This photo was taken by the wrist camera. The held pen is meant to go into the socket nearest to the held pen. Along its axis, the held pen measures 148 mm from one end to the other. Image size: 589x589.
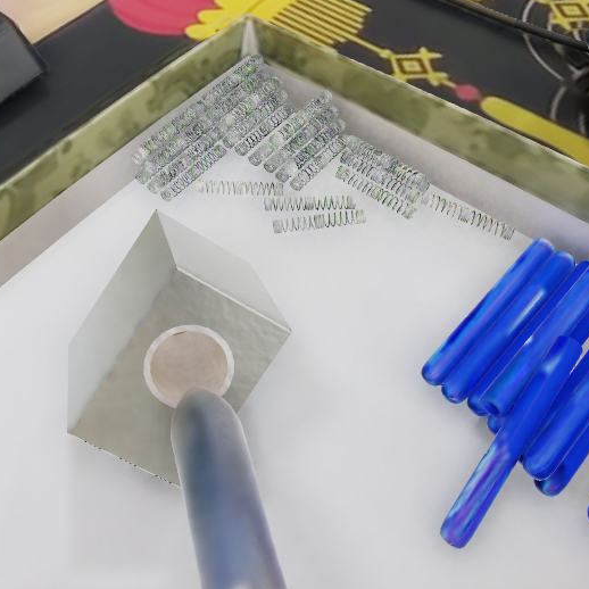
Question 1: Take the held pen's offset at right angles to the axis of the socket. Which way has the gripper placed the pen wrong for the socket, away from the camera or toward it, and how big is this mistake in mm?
Away from the camera, 5.3 mm.
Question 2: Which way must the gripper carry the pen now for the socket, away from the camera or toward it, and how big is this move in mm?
Toward the camera, 5.3 mm.
